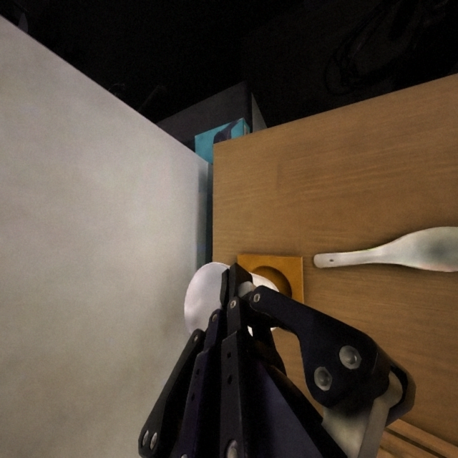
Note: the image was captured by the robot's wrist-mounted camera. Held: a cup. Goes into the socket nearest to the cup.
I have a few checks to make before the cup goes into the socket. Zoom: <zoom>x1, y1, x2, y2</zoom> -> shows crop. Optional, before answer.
<zoom>150, 200, 340, 390</zoom>
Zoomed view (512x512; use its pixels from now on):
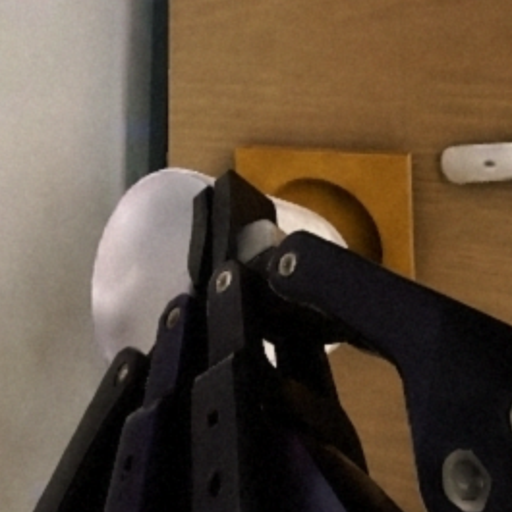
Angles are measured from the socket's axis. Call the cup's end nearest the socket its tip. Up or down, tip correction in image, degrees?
Up 17°
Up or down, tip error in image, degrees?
Down 17°
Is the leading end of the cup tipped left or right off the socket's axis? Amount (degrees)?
14 deg right
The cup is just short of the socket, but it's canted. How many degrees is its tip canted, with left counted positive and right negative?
-14°
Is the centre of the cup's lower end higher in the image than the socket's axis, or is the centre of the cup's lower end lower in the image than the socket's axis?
lower
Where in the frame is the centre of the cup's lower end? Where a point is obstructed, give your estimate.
(291, 278)
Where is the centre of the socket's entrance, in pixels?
(315, 241)
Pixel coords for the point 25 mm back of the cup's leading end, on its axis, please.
(260, 278)
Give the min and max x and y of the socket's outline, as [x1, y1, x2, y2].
[256, 178, 382, 306]
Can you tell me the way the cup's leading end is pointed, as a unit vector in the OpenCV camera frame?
[0.63, 0.32, 0.71]
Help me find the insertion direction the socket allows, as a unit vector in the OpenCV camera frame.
[0.46, 0.03, 0.89]
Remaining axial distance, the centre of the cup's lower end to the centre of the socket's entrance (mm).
Can't tell exactly at this size: probably 26 to 53 mm. A closer look would settle it.
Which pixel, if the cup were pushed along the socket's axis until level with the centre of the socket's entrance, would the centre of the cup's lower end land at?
(313, 252)
